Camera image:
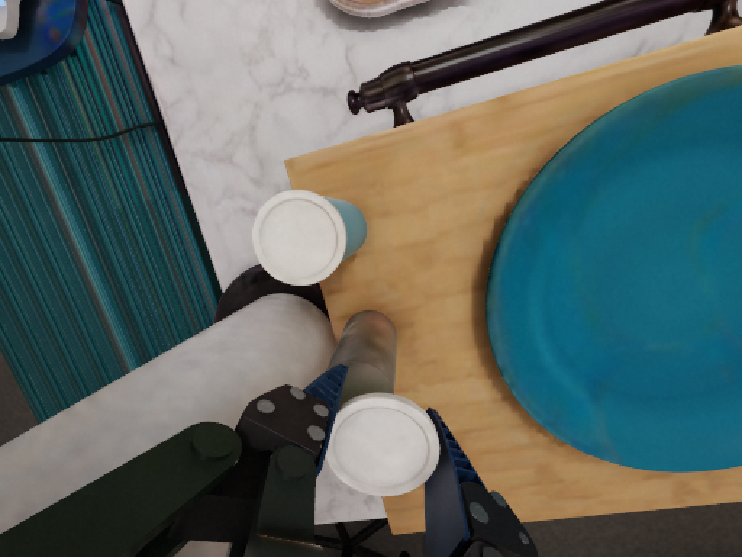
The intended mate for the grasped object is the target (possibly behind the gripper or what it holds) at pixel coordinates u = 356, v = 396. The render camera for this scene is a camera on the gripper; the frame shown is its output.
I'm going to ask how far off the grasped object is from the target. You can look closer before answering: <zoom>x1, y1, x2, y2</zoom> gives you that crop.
<zoom>250, 280, 490, 520</zoom>
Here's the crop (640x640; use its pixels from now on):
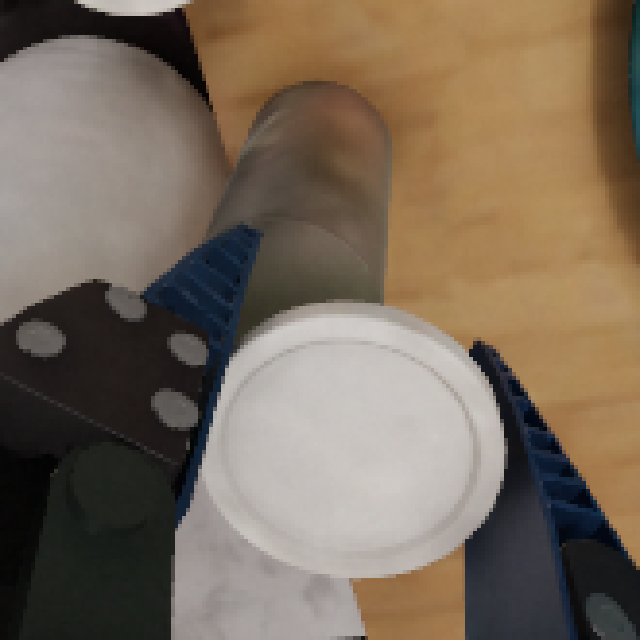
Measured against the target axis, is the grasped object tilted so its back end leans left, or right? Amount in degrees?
1 degree right
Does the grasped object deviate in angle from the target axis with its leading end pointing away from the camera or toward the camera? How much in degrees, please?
0 degrees
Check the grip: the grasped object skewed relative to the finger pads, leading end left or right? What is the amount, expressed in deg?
0 degrees
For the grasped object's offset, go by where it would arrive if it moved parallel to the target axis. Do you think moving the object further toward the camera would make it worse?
Yes
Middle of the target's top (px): (282, 311)
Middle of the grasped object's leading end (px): (350, 428)
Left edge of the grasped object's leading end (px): (204, 400)
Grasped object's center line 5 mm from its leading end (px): (348, 455)
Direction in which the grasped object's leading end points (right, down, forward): [0.09, -0.22, 0.97]
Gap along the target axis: 38 mm
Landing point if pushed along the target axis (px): (363, 281)
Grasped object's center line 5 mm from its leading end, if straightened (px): (347, 455)
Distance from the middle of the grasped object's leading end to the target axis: 17 mm
